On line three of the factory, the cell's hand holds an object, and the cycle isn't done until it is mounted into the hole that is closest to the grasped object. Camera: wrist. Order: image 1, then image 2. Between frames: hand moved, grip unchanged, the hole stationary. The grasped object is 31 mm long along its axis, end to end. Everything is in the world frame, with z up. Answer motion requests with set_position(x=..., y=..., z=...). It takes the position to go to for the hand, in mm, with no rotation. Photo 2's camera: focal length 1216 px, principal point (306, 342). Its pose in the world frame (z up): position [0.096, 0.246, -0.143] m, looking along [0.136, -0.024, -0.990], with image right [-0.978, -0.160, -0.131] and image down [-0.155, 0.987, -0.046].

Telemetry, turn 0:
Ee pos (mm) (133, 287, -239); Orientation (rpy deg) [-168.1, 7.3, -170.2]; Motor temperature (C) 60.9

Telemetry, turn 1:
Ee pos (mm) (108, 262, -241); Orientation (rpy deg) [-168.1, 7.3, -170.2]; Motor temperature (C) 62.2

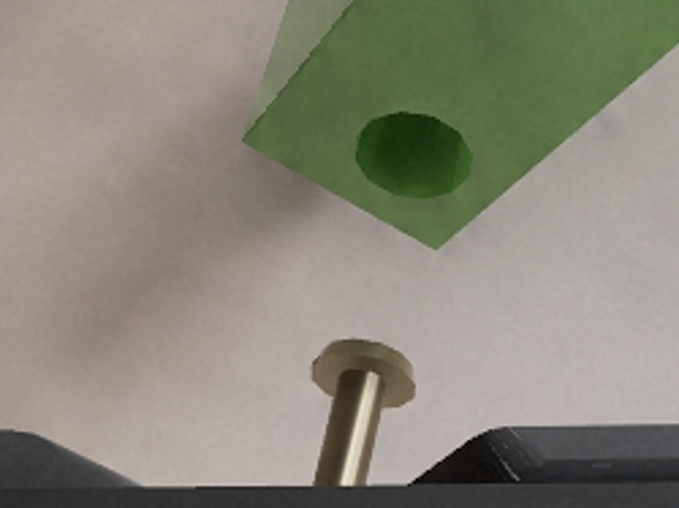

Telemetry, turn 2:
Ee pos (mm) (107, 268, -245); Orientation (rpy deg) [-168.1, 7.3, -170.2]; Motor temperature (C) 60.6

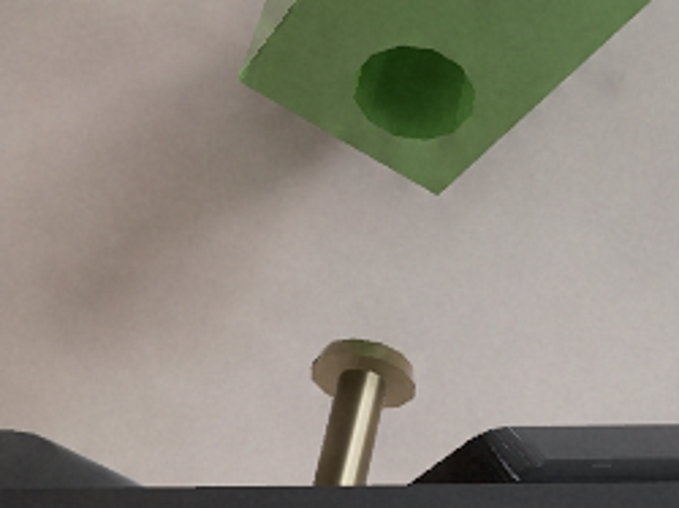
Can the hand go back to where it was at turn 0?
set_position(x=133, y=287, z=-239)
